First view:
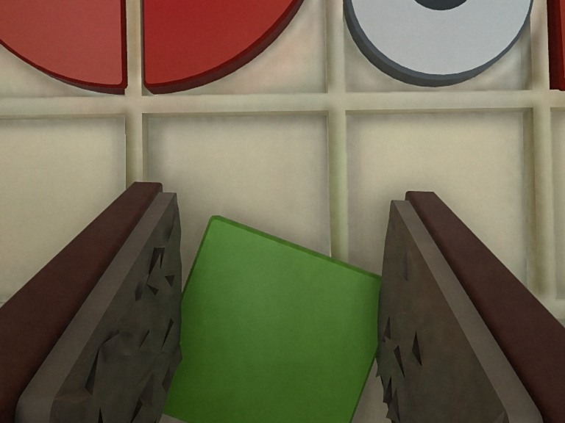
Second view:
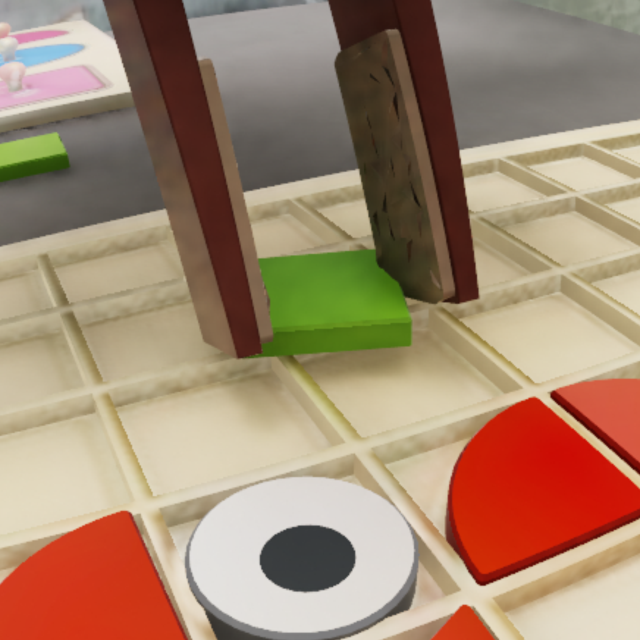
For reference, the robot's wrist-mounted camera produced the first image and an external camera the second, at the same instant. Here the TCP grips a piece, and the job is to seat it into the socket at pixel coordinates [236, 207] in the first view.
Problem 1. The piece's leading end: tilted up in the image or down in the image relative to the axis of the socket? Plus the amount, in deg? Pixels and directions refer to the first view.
Up, 1.0°
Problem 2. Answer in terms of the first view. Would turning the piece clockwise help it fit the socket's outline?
No.
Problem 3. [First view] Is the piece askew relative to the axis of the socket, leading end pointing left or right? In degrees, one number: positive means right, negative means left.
-1.1
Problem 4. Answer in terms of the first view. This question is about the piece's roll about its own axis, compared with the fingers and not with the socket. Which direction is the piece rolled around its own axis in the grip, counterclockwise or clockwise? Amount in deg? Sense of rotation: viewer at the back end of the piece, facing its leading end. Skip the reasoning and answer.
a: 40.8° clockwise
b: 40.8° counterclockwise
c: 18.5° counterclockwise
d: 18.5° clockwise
d
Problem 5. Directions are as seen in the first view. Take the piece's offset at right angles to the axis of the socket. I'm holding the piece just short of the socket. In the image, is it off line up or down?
down
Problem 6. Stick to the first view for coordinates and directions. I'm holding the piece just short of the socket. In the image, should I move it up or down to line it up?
up
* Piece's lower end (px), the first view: x=271, y=338
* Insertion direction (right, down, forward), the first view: [0.02, 0.03, 1.00]
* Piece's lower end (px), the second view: x=320, y=311
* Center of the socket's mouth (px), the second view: x=400, y=365
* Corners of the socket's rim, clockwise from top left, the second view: x=283, y=345, x=429, y=307, x=524, y=388, x=361, y=439
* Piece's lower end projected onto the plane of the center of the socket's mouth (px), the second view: x=320, y=320
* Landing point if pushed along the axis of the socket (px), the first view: x=272, y=335
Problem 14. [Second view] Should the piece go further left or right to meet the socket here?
right
